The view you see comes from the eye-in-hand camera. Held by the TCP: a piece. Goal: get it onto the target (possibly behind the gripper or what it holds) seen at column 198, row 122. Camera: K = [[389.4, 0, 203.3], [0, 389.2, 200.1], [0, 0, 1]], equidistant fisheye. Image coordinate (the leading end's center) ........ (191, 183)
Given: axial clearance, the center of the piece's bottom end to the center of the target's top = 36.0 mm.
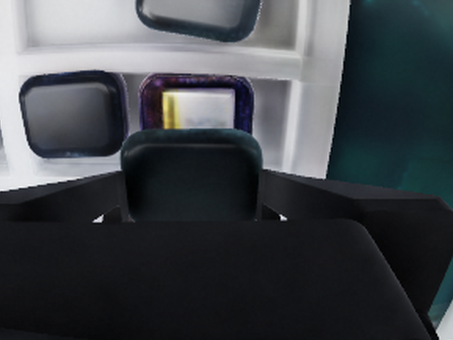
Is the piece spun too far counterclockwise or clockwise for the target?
Counterclockwise

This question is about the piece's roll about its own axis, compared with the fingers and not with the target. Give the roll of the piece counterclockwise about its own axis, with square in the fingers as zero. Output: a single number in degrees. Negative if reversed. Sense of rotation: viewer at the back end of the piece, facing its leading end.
1

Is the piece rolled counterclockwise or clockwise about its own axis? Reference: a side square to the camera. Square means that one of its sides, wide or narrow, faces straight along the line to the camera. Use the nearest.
Counterclockwise

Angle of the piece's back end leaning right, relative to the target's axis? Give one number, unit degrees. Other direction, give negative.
-1

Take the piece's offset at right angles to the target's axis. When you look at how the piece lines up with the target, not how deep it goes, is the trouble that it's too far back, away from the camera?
Yes

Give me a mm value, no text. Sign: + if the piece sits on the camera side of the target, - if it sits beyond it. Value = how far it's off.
-9

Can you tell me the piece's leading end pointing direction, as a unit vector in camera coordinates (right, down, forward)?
[0.04, -0.52, 0.85]

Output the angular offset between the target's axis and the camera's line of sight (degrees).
20 degrees

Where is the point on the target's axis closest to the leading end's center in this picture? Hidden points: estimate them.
(194, 159)

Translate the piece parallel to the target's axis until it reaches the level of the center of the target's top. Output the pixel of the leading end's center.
(195, 141)
